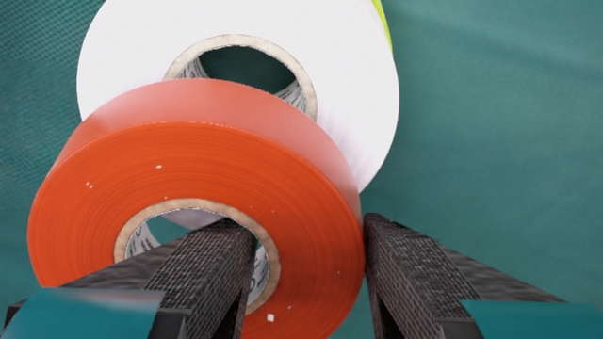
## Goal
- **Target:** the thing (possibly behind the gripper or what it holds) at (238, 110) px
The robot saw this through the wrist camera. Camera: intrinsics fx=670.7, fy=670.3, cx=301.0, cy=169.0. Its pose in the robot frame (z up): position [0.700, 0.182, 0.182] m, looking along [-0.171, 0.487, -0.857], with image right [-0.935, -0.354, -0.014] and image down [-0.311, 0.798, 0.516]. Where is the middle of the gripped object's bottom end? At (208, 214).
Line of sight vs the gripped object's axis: 38°
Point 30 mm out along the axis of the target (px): (224, 176)
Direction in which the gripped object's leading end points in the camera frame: [0.02, -0.55, 0.83]
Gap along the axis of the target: 6.9 mm
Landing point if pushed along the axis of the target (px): (212, 199)
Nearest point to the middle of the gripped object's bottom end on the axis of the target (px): (235, 123)
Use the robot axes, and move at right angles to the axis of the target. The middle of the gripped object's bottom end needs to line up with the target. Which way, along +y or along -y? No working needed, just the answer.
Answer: -y
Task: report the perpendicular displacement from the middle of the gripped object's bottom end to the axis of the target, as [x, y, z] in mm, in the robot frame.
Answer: [1.5, -26.6, 0.0]
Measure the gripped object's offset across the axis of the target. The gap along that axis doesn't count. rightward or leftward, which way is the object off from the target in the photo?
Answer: leftward
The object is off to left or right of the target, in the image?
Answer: Left
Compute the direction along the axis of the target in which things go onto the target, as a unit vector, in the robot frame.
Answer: [0.00, 0.00, -1.00]
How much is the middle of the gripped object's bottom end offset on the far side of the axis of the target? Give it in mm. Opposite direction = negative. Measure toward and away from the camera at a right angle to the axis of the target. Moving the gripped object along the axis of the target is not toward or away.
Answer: 26.6
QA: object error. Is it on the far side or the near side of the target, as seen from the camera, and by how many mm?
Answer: Far side, 26.6 mm
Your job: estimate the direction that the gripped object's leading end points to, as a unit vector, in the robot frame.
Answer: [0.01, -0.04, -1.00]
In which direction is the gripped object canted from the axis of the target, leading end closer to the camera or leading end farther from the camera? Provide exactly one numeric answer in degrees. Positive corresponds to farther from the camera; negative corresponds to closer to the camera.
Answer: -3
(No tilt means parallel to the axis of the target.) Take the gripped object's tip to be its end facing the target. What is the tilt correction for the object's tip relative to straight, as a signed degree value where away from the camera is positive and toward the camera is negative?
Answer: +3°
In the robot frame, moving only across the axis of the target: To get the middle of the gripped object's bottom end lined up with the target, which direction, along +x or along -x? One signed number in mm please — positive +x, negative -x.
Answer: 1.5
